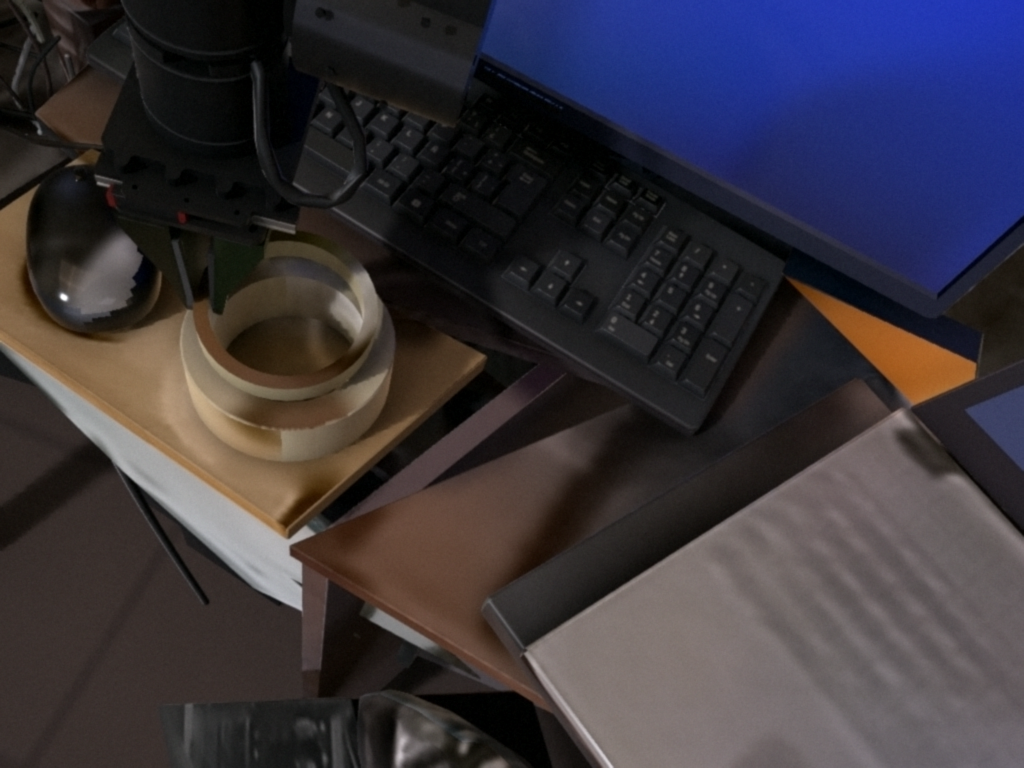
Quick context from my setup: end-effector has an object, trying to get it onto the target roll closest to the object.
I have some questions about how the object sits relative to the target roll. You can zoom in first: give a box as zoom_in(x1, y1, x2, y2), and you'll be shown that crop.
zoom_in(60, 120, 480, 540)
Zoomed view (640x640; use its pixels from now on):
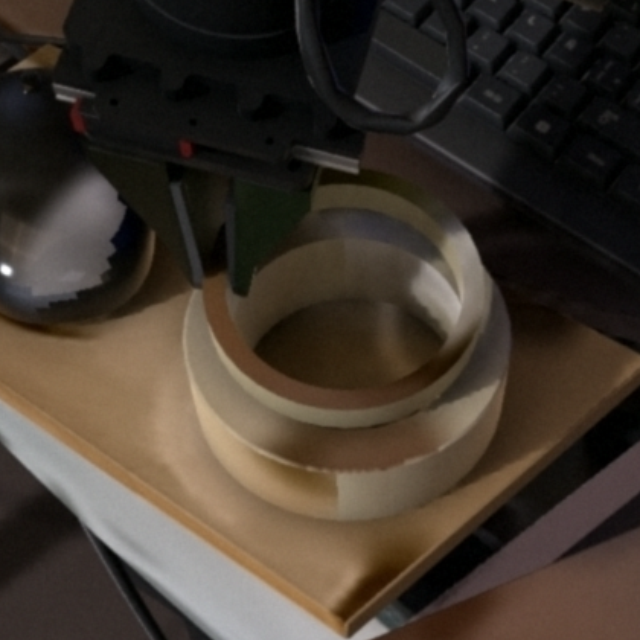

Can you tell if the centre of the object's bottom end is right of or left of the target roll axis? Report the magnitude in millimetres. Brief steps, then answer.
Leading end at [347, 304], target roll at [351, 330]
Gap along the axis ≈ 7.9 mm
Pushed straight on, it lands at [348, 317]
Its miss has a component of 3.3 px left
Scale that way ≈ 3.0 px/mm
Offset = 3.3 / 3.0 = 1.1 mm
Answer: left, 1.1 mm

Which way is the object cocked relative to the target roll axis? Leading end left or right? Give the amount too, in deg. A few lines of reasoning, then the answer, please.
Leading end at [347, 304]
10 mm back along its center line: [347, 290]
If it were straight, that would be at [347, 287]
The difference has a component of 0.3 px left
At about 3.1 px/mm, that's 0.3 / 3.1 = 0.1 mm
Its tail end leans asin(0.1 / 10) = 1° that way, so its leading end points right
Answer: right, 1°

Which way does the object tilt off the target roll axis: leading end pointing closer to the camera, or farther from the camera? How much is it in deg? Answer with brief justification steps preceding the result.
If it were straight, the object would be seen about 34° from end-on
It's seen about 26° from end-on
Its tail end leans 34 - 26 = 8° closer to the camera, so its leading end points farther from the camera
Answer: farther, 8°

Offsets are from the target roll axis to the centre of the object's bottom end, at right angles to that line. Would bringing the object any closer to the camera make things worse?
No

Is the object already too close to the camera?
No

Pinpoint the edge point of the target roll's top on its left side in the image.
[181, 332]

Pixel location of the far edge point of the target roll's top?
[348, 202]

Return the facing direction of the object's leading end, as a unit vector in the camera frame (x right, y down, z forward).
[-0.21, 0.38, 0.90]
